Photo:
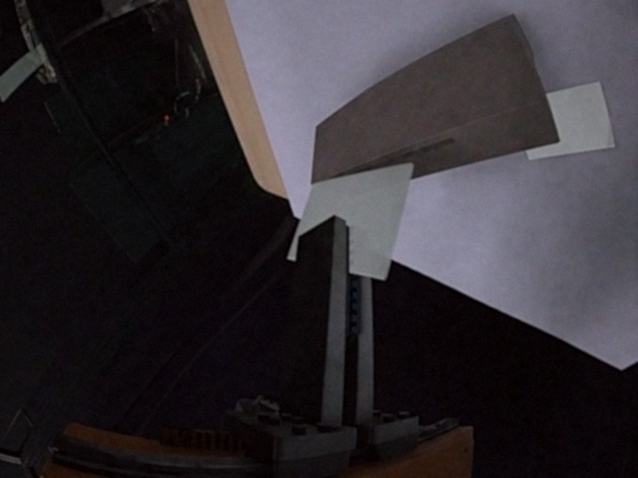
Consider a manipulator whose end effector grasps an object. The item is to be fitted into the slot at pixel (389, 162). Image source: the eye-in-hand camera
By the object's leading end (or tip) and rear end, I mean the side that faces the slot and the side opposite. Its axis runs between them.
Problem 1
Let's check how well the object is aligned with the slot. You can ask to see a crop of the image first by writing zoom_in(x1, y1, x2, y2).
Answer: zoom_in(200, 10, 540, 350)
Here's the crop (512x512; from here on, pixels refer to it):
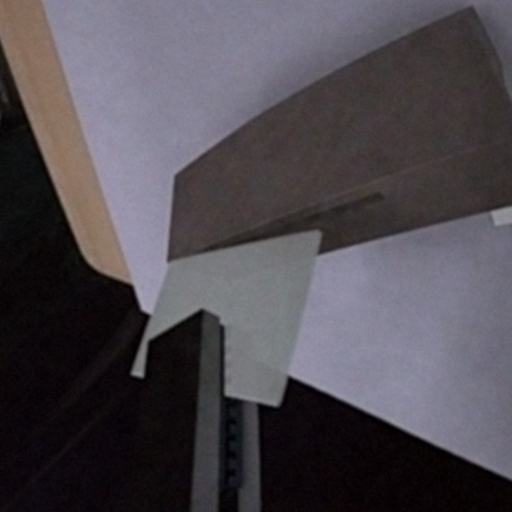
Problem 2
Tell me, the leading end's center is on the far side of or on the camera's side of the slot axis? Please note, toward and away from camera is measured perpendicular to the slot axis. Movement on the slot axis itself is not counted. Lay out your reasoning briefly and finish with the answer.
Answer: Leading end at [232, 248], slot at [284, 228]
Gap along the axis ≈ 7.7 mm
Pushed straight in, it lands at [232, 223]
Its miss has a component of 4.3 px towards the camera
Scale that way ≈ 1.47 px/mm
Offset = 4.3 / 1.47 = 2.9 mm
Final answer: camera's side
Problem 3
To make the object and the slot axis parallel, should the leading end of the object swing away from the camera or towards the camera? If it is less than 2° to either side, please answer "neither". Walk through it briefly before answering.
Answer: Leading end at [232, 248]
10 mm back along its center line: [222, 280]
If it were straight, that would be at [230, 281]
The difference has a component of 0.7 px towards the camera
At about 1.14 px/mm, that's 0.7 / 1.14 = 0.6 mm
Its rear end leans asin(0.6 / 10) = 3° that way, so its leading end points away from the camera
Final answer: towards
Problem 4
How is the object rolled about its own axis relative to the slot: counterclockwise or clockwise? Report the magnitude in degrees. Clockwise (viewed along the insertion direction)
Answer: clockwise, 1°
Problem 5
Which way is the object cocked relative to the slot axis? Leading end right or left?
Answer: right
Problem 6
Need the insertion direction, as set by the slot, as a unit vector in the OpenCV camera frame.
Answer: [0.07, -0.99, 0.15]
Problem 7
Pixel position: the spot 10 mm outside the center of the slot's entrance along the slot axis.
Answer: [284, 261]
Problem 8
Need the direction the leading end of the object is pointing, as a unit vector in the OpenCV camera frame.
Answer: [0.29, -0.94, 0.16]
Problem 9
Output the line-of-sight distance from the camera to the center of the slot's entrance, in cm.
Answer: 12.4 cm
